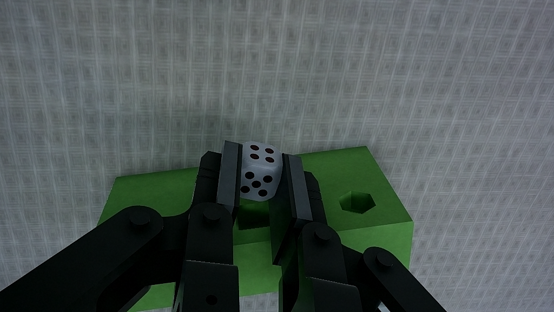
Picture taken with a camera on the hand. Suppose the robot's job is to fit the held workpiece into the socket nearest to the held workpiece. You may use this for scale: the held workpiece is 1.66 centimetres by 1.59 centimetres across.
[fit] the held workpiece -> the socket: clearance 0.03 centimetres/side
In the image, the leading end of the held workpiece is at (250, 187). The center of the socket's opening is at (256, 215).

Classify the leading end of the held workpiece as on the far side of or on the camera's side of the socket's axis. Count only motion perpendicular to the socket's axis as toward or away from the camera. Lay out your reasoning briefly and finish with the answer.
Leading end at (250, 187), socket at (256, 215)
Gap along the axis ≈ 16.5 mm
Pushed straight in, it lands at (255, 220)
Its miss has a component of 5.5 px towards the camera
Scale that way ≈ 1.52 px/mm
Offset = 5.5 / 1.52 = 3.6 mm
=> camera's side
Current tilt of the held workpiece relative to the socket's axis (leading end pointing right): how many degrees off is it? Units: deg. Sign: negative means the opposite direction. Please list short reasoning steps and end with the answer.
Leading end at (250, 187)
10 mm back along its center line: (257, 167)
If it were straight, that would be at (248, 165)
The difference has a component of 9.1 px right
At about 2.66 px/mm, that's 9.1 / 2.66 = 3.4 mm
Its tail end leans asin(3.4 / 10) = 20° that way, so its leading end points left
=> -20
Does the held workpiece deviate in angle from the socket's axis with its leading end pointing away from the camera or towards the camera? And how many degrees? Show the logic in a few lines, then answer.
Leading end at (250, 187)
10 mm back along its center line: (257, 167)
If it were straight, that would be at (248, 165)
The difference has a component of 1.5 px towards the camera
At about 1.39 px/mm, that's 1.5 / 1.39 = 1.1 mm
Its tail end leans asin(1.1 / 10) = 6° that way, so its leading end points away from the camera
=> away, 6 degrees
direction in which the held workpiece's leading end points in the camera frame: [-0.28, 0.79, 0.54]
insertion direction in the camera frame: [0.08, 0.86, 0.51]
